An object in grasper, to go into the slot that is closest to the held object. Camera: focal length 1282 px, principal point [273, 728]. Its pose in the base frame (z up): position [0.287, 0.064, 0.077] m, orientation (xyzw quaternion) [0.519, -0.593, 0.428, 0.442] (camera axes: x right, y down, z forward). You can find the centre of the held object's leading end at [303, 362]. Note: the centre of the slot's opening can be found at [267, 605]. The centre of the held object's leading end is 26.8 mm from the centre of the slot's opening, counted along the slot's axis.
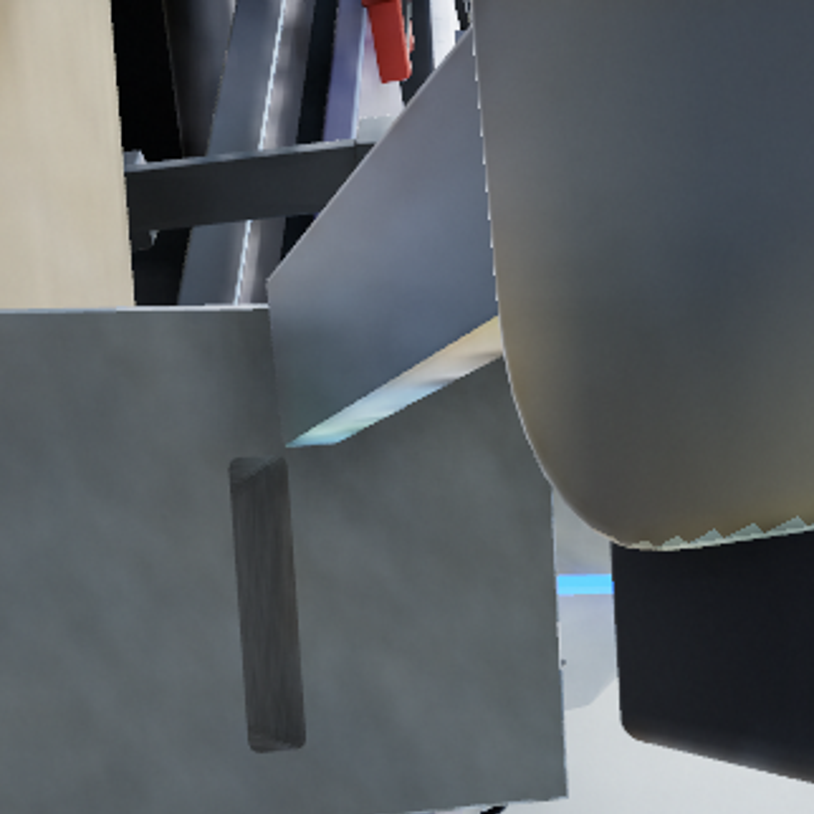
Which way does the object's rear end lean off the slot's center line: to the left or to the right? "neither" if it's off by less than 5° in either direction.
neither
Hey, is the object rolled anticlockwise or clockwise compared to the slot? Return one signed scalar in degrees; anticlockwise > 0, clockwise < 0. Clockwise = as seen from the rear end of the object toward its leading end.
2
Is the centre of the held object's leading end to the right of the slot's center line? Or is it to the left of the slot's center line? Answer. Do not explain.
Left
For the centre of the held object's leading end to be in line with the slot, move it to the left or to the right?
Right
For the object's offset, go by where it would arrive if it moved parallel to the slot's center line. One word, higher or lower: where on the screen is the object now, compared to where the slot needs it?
higher
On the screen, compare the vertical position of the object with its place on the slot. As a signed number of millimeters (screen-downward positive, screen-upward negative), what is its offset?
-11.7 mm
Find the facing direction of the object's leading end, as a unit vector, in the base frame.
[0.01, -0.90, -0.44]
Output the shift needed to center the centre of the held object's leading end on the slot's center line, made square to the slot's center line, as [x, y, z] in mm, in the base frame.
[-11.9, -1.3, 2.6]
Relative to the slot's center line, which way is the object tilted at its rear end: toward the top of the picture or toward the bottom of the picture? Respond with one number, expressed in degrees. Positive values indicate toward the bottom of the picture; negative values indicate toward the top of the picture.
1
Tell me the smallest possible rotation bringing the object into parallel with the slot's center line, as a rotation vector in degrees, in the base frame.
[0, 0, -1]
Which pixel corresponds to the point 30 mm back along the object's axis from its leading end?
[548, 148]
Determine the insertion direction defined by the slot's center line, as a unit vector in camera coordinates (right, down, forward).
[-0.21, -0.06, 0.98]
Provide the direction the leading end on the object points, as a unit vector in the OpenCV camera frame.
[-0.21, -0.07, 0.97]
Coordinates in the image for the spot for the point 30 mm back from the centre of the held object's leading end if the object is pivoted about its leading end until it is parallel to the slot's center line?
[547, 137]
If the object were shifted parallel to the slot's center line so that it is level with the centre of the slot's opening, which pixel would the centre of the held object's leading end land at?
[216, 441]
